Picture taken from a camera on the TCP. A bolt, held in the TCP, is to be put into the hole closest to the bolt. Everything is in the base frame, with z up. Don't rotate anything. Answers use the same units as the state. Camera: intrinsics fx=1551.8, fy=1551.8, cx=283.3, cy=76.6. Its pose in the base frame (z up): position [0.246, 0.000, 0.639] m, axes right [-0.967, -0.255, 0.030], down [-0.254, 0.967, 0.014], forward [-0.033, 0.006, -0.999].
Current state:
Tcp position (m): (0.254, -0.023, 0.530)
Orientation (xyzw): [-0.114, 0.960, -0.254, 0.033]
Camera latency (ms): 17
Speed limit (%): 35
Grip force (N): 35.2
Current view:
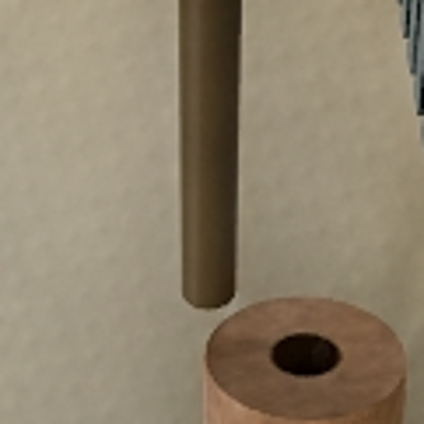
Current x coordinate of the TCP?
0.254
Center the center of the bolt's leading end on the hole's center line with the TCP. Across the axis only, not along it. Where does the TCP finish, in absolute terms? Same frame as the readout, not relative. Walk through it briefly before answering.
Now at (0.254, -0.023, 0.530)
Move by (-0.008, -0.001, 0.002)
x: 0.254 - 0.008 = 0.246
y: -0.023 - 0.001 = -0.024
z: 0.530 + 0.002 = 0.532
So: (0.246, -0.024, 0.532)
